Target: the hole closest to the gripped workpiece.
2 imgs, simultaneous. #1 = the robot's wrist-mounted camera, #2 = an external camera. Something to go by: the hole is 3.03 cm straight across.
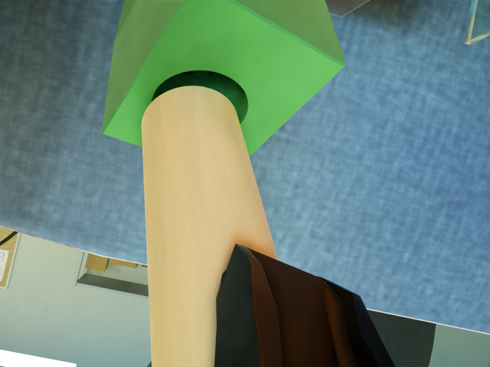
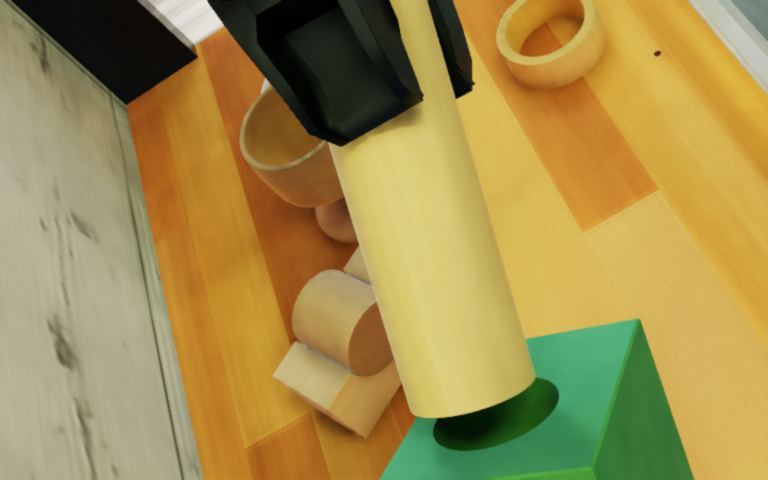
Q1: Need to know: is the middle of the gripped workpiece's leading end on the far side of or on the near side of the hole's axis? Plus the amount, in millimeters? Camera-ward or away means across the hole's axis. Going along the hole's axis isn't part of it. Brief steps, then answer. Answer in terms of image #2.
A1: Image #2: leading end at (472, 391), hole at (495, 412)
Image #1: leading end at (190, 126), hole at (200, 107)
Let g be the gap along the axis, d the offset away from image #2's camera, and s the offset to the right in image #2
s ≈ -3.1 mm
In image #2 it looks 6.0 mm out along the axis: 0.89 g + 0.45 d = 6.0
In image #1 it looks 5.5 mm out along the axis: 0.71 g - 0.7 d + 0.06 s = 5.5
Solving: g = 7.2 mm, d = -0.8 mm
Answer: 0.8 mm to the near side
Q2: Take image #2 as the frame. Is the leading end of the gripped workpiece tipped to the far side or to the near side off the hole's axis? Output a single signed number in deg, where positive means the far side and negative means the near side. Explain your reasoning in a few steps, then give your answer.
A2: If it were straight, the gripped workpiece would be seen about 65° from end-on
It's seen about 74° from end-on
Its rear end leans 74 - 65 = 9° to the far side, so its leading end points to the near side
Answer: -9
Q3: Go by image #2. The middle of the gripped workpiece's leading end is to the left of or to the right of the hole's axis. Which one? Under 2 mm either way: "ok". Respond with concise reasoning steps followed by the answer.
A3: Leading end at (472, 391), hole at (495, 412)
Gap along the axis ≈ 7.1 mm
Pushed straight in, it lands at (483, 418)
Its miss has a component of 13.5 px left
Scale that way ≈ 4.39 px/mm
Offset = 13.5 / 4.39 = 3.1 mm
Answer: left
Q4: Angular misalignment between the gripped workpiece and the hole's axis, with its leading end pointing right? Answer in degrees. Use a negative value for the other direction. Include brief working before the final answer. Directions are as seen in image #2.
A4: Leading end at (472, 391)
50 mm back along its center line: (409, 180)
If it were straight, that would be at (392, 191)
The difference has a component of 19.6 px right
At about 4.62 px/mm, that's 19.6 / 4.62 = 4.2 mm
Its rear end leans asin(4.2 / 50) = 5° that way, so its leading end points left
Answer: -5
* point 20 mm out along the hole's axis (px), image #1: (202, 157)
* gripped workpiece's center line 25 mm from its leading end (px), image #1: (200, 185)
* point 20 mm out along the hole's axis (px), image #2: (465, 336)
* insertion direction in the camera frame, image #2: [0.36, 0.89, 0.27]
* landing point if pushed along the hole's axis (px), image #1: (190, 109)
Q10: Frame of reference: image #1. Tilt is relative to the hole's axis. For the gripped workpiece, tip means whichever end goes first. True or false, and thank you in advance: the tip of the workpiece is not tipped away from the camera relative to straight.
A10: False
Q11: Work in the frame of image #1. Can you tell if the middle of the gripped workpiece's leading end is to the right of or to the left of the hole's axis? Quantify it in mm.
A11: 3.1 mm left
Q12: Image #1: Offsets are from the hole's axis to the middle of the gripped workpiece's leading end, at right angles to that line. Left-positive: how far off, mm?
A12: 3.1 mm
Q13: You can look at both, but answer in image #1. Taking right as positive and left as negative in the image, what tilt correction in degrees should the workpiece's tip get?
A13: 5°
